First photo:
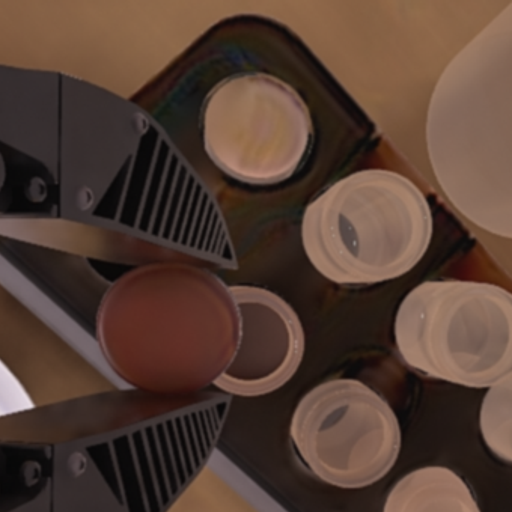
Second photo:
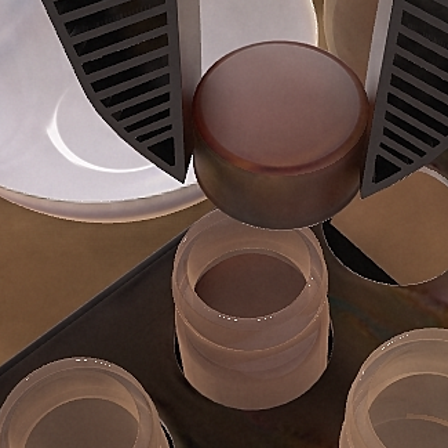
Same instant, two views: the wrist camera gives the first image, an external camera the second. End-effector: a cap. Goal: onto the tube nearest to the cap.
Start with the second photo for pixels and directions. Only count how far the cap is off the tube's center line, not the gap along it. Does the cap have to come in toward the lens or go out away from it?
in
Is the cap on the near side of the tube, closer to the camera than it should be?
No
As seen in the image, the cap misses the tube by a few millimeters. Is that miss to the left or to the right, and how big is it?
To the right, 6 mm
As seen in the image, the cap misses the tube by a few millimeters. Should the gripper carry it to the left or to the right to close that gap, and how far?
To the left, 6 mm
